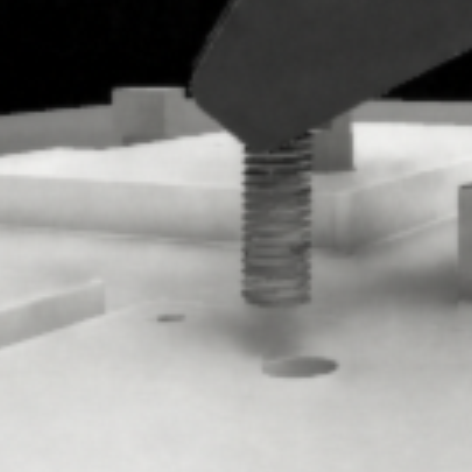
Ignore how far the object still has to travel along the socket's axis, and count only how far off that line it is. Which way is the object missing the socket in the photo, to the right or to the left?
It's missing it to the left.
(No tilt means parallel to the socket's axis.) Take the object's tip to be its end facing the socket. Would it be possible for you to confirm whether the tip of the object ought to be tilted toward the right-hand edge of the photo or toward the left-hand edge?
It ought to be tilted toward the right-hand edge.
